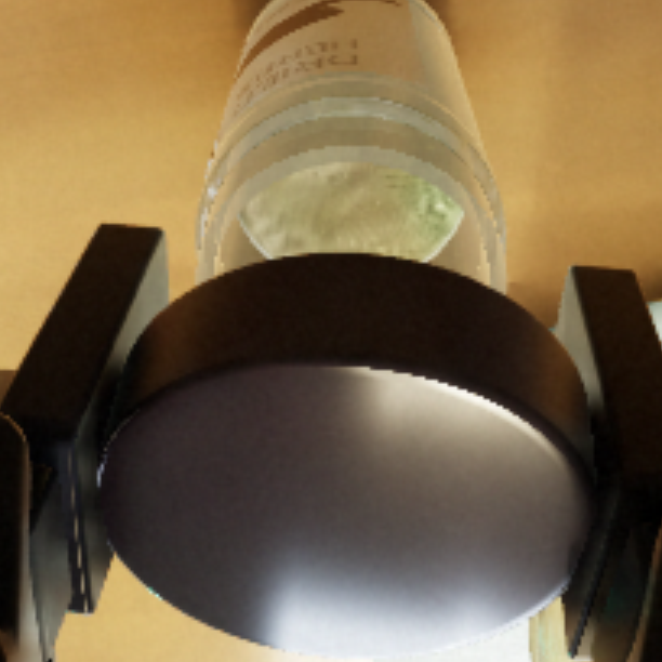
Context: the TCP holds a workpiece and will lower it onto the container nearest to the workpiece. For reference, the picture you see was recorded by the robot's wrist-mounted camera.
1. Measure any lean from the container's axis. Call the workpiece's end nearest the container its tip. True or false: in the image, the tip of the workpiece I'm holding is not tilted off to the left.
True
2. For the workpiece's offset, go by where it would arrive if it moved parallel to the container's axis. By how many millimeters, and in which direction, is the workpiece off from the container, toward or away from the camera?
4.3 mm toward the camera
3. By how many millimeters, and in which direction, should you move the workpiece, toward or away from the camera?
4.3 mm away from the camera
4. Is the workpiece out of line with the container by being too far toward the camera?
Yes
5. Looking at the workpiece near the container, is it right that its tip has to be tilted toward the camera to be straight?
No
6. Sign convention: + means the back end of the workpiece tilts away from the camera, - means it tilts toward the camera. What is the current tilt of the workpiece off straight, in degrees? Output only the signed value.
+11
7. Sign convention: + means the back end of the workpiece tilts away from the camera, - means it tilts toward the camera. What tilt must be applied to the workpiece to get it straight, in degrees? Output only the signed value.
-11
